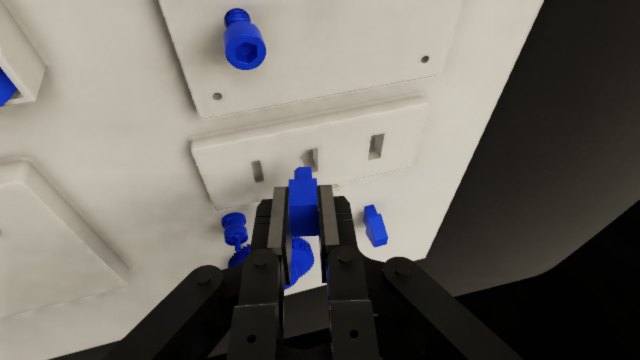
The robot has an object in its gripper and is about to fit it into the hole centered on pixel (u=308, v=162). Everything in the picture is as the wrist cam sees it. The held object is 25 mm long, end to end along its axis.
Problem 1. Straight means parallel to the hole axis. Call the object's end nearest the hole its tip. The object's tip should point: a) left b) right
a
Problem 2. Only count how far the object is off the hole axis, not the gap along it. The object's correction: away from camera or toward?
Away from the camera.
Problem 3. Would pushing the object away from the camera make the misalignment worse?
No
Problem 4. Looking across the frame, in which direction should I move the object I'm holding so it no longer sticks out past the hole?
To the right.
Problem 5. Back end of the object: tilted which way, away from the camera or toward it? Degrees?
Toward the camera, 9°
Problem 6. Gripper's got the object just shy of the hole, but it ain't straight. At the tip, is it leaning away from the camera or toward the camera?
Away
